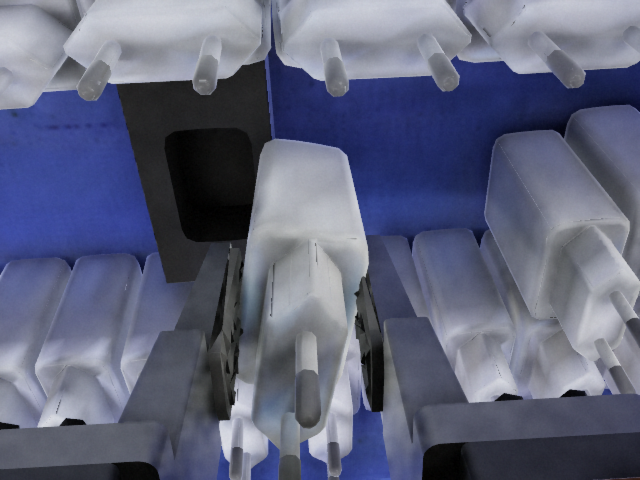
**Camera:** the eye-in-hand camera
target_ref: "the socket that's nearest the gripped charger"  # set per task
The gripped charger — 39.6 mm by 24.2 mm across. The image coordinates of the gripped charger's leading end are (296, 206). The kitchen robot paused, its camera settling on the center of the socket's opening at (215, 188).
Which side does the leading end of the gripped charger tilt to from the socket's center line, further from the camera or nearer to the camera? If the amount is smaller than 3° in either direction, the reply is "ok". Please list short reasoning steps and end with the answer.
If it were straight, the gripped charger would be seen about 35° from end-on
It's seen about 25° from end-on
Its tail end leans 35 - 25 = 10° nearer to the camera, so its leading end points further from the camera
Answer: further

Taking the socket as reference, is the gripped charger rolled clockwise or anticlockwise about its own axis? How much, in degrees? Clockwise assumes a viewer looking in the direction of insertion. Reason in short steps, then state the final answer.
Across its leading end, its midline runs from (254, 201) to (338, 212)
Matched to the socket, that would run from (253, 209) to (338, 204)
So it's rolled about 12° clockwise
Answer: 12° clockwise

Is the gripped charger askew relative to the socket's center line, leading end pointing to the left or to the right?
right

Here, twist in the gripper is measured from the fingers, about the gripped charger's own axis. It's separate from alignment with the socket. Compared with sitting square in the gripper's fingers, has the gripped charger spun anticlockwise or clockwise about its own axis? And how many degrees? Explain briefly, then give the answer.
Across its leading end, its midline runs from (254, 201) to (338, 212)
Square in the fingers, that would run from (253, 209) to (338, 204)
So it's rolled about 12° clockwise
Answer: 12° clockwise

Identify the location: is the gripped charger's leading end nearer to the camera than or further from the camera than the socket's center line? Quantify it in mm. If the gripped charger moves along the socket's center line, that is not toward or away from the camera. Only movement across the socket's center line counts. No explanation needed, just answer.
3.5 mm nearer

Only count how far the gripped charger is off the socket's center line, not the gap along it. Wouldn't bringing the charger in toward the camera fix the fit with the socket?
No

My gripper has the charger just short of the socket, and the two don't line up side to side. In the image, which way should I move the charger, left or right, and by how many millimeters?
Left, 23.9 mm

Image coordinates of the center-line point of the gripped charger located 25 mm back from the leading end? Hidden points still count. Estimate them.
(296, 249)

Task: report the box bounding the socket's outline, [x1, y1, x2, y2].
[160, 126, 262, 243]

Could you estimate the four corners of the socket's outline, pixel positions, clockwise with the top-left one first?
(160, 131), (249, 126), (262, 238), (184, 243)

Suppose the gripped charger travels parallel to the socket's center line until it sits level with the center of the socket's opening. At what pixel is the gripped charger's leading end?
(294, 182)

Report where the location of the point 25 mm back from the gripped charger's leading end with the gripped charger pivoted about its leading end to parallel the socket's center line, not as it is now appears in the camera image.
(300, 263)
